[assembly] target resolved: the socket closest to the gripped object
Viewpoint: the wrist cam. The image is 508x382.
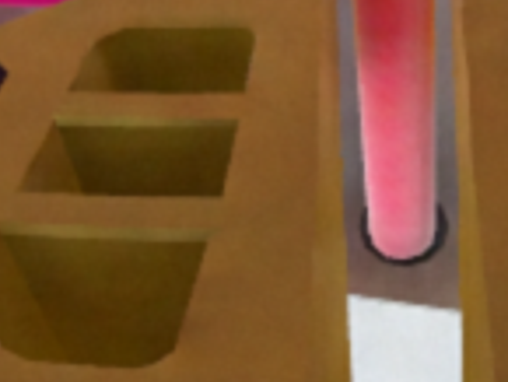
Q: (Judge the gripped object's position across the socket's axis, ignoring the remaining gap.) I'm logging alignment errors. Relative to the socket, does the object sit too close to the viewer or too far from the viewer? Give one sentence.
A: It sits too close to the viewer.

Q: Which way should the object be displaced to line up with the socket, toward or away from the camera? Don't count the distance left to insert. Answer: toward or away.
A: away

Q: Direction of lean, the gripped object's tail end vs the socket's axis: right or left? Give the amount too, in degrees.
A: 0°

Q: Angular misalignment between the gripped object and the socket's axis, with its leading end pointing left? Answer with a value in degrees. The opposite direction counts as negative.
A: 0

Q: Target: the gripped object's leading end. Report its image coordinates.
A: (402, 232)

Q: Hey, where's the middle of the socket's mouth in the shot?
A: (403, 226)

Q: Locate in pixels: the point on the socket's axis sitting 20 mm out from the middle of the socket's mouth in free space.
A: (401, 114)

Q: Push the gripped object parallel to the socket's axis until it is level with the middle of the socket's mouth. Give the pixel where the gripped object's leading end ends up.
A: (402, 244)
